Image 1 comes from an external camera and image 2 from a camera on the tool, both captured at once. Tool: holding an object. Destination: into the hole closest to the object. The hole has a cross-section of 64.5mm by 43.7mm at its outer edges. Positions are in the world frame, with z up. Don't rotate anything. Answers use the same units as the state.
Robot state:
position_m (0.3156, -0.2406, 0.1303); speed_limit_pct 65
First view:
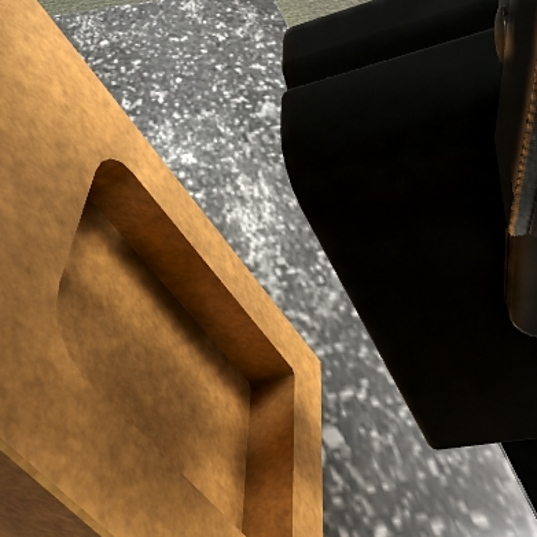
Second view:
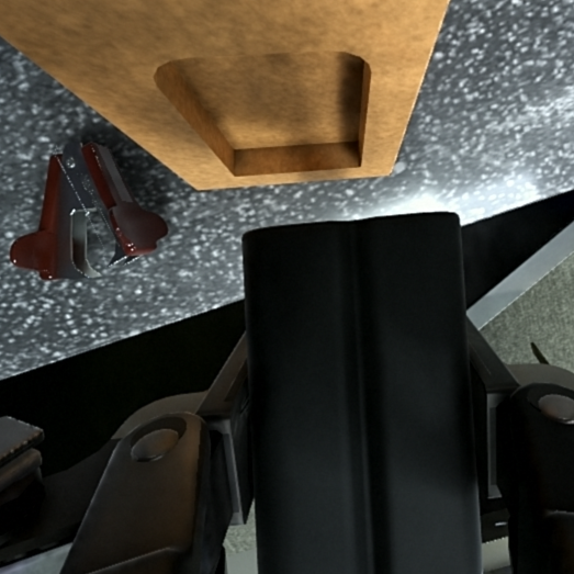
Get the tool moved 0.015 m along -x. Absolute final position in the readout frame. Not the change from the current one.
(0.3006, -0.2406, 0.1303)
